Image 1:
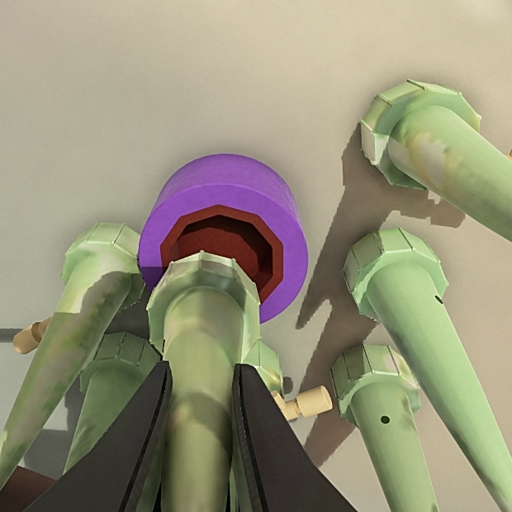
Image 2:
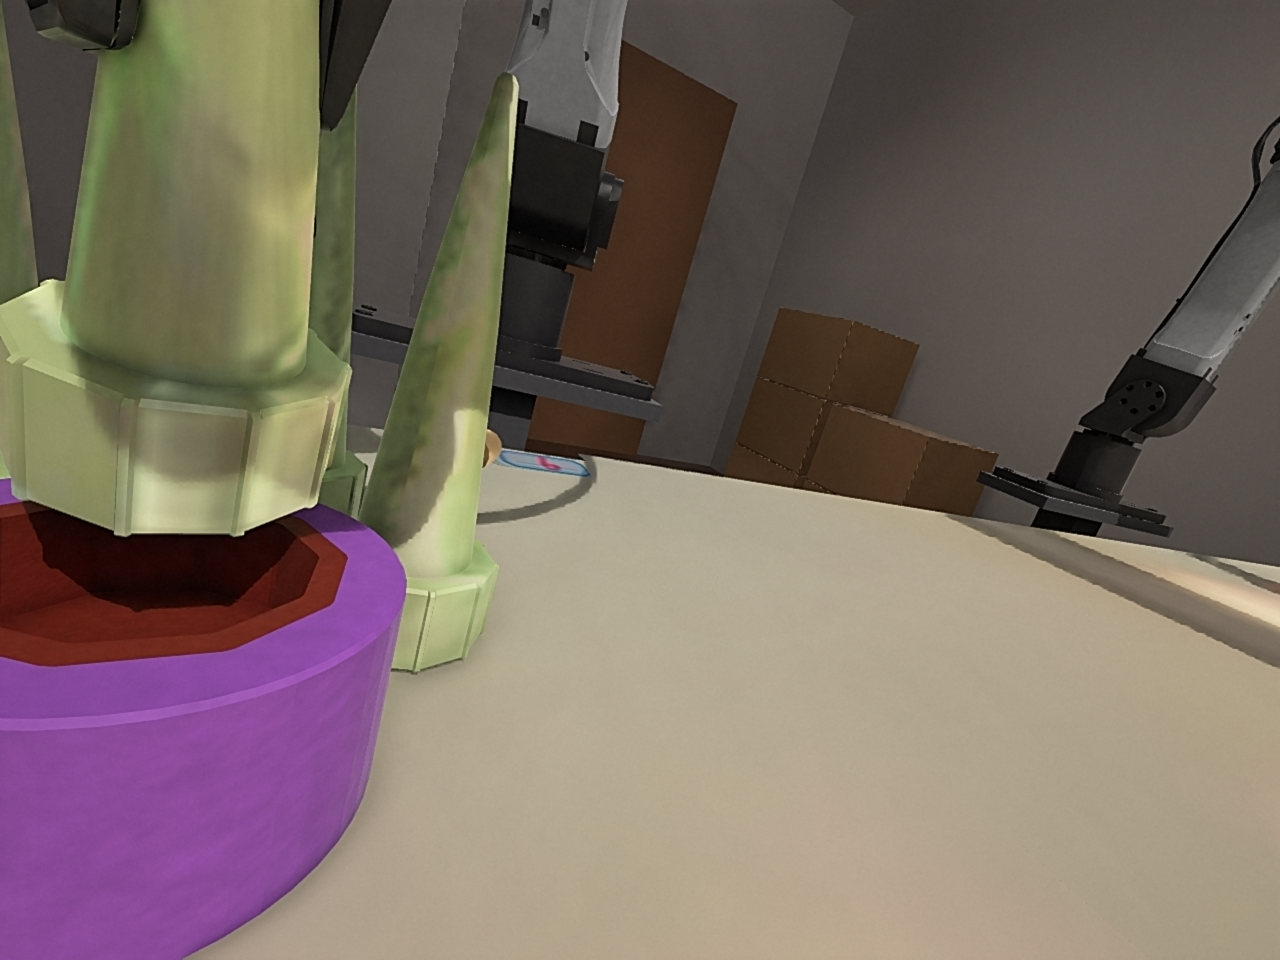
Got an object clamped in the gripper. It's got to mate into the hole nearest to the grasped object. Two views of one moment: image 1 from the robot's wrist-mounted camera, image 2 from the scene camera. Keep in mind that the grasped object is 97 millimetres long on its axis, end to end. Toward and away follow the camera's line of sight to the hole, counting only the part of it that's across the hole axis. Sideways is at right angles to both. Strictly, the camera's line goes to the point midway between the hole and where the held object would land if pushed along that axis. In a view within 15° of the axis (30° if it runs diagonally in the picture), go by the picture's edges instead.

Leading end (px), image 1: (205, 301)
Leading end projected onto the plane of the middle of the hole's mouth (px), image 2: (177, 523)
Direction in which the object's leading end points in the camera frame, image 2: [-0.40, 0.82, 0.42]
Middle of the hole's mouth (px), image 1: (221, 262)
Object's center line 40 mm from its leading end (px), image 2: (217, 99)

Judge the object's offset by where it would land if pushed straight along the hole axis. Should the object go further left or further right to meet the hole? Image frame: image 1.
right

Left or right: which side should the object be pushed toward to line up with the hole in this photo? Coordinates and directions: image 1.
right
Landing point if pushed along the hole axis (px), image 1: (207, 284)

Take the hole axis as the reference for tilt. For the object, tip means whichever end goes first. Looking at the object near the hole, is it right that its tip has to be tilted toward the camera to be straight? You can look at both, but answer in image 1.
Yes
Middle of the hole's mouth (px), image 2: (152, 558)
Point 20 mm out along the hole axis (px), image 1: (217, 300)
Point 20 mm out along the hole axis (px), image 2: (167, 382)
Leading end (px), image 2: (183, 457)
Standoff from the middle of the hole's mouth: 8.8 mm

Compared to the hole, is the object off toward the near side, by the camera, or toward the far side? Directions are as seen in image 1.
Toward the far side, 8.9 mm.

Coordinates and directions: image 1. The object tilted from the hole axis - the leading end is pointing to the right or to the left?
Left

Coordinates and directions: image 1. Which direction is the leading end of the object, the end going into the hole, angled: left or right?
left
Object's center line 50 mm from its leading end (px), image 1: (200, 401)
